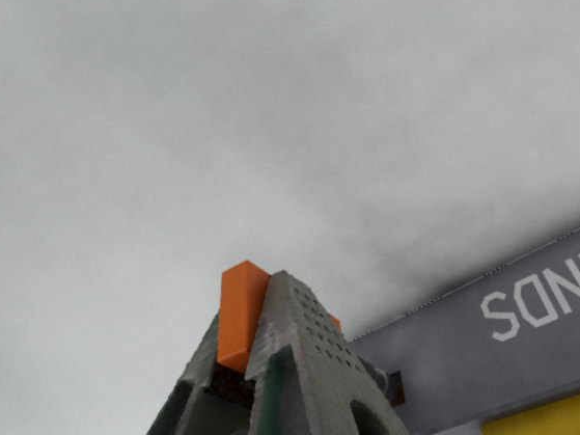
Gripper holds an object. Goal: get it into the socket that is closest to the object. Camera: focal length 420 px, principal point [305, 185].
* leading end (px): [385, 389]
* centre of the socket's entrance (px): [389, 391]
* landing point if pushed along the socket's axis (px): [390, 392]
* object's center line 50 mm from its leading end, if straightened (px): [255, 315]
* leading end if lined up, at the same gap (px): [384, 388]

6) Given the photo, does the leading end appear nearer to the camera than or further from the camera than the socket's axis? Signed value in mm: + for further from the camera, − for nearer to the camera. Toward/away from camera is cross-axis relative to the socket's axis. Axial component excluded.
-0.4

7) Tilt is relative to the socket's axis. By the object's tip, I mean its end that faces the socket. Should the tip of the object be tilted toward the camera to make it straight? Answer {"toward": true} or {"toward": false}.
{"toward": true}

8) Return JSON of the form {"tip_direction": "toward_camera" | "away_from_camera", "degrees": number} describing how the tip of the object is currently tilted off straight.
{"tip_direction": "away_from_camera", "degrees": 13}

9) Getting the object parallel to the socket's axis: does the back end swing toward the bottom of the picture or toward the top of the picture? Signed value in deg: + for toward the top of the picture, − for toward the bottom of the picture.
1

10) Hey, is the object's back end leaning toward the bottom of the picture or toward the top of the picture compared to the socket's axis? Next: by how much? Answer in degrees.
down, 1 deg
